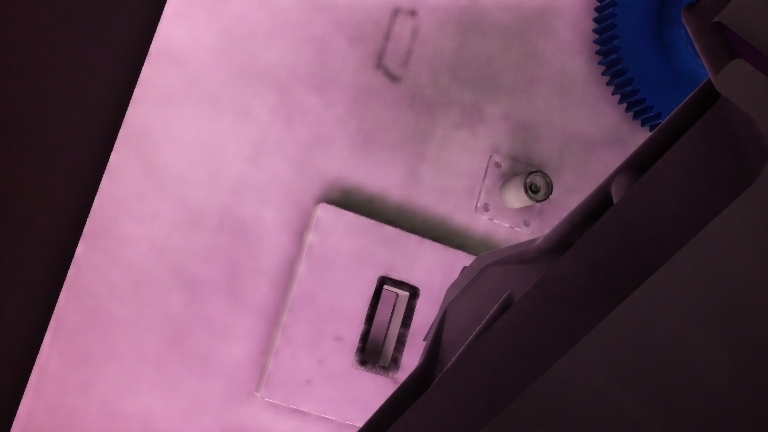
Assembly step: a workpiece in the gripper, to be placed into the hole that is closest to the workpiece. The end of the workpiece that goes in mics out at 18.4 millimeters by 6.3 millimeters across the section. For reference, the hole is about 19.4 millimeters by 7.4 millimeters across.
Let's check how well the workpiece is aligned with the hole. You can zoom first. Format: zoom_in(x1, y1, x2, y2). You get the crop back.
zoom_in(290, 210, 480, 400)
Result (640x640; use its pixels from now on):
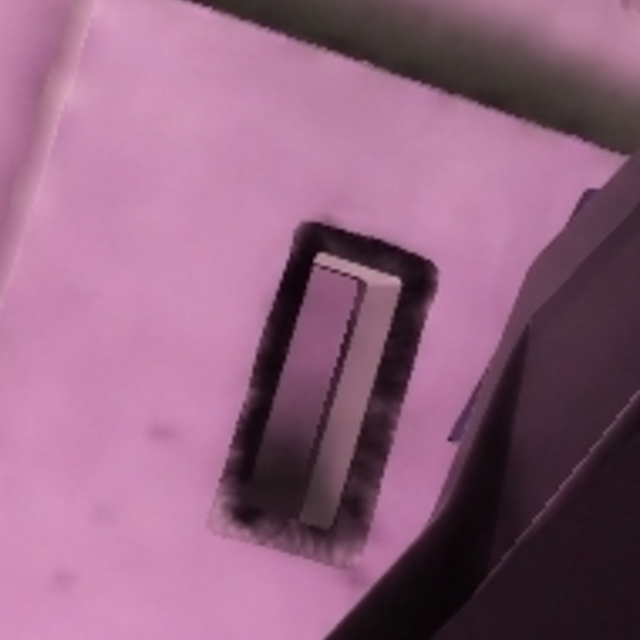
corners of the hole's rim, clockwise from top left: [317, 248], [408, 278], [334, 533], [241, 504]
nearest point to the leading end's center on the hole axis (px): [492, 401]
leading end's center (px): [557, 337]
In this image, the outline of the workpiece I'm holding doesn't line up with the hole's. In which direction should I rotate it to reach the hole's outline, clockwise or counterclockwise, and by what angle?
Counterclockwise, 13°.
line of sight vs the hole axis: 18 degrees
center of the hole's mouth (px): [326, 390]
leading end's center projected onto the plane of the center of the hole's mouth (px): [383, 335]
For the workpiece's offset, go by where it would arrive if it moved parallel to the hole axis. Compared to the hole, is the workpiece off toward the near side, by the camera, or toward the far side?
Toward the far side, 4 mm.
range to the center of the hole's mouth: 22.2 cm
